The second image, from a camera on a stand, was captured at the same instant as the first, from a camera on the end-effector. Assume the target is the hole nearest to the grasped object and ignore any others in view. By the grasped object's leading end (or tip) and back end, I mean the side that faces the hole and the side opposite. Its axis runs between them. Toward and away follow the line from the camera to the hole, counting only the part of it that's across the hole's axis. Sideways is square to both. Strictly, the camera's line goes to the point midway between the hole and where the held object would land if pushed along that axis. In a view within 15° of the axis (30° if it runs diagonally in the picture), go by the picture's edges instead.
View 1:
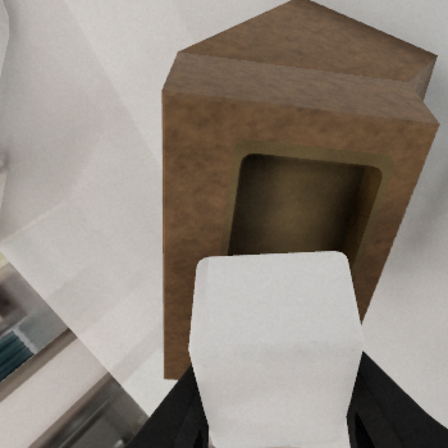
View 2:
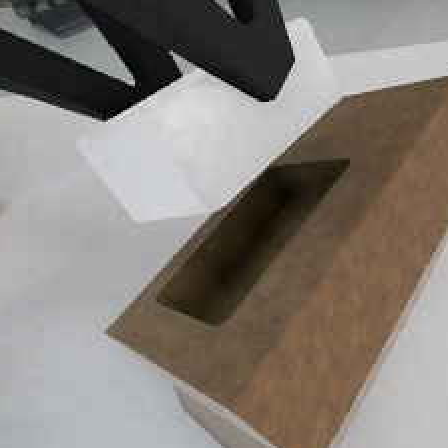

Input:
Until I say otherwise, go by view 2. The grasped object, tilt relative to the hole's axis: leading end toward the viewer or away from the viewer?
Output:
Toward
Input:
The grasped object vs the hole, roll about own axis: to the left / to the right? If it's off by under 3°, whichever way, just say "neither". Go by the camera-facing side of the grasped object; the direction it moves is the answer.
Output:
Right
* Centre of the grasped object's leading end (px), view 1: (271, 319)
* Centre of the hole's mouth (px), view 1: (292, 249)
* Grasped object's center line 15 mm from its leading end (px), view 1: (274, 374)
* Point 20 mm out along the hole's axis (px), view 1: (298, 302)
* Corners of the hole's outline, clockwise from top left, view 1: (236, 151), (385, 167), (334, 320), (219, 312)
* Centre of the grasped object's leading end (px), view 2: (247, 156)
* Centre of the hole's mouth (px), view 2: (253, 228)
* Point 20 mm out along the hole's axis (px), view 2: (207, 174)
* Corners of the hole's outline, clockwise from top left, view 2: (272, 163), (353, 158), (223, 330), (151, 301)
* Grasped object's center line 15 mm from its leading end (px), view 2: (215, 103)
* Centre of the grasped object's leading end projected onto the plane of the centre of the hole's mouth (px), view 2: (284, 205)
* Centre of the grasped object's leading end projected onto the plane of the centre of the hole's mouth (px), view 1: (269, 271)
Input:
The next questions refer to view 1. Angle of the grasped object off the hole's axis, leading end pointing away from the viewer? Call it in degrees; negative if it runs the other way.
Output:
-8
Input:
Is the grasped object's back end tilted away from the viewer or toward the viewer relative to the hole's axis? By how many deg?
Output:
8° away
